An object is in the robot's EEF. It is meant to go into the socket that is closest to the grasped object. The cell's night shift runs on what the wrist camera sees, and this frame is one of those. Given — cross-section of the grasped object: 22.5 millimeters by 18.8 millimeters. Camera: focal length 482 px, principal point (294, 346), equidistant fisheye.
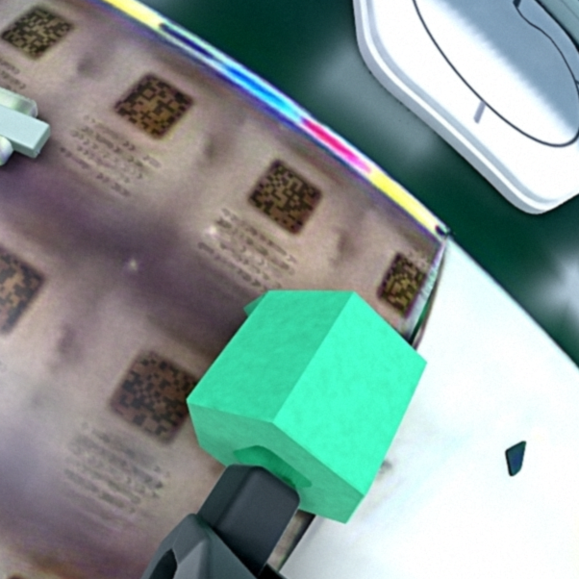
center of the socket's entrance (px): (270, 468)
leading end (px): (267, 476)
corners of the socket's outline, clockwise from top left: (228, 452), (262, 443), (317, 486), (277, 489)
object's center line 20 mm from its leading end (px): (231, 535)
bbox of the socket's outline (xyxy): [228, 443, 317, 489]
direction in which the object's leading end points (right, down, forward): [0.48, -0.75, 0.45]
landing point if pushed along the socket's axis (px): (269, 473)
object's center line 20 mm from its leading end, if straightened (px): (231, 534)

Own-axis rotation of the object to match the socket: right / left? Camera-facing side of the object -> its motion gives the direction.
left

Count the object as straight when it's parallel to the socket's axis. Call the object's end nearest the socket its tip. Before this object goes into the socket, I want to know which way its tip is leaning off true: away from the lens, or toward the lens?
Toward the lens

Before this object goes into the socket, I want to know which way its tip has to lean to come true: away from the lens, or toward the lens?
Away from the lens

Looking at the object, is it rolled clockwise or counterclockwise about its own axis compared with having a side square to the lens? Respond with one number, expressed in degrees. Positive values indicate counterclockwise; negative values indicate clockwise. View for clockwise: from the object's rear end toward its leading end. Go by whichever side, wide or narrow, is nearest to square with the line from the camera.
-25

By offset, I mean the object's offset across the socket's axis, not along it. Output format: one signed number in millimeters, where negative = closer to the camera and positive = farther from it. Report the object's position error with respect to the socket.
4.2
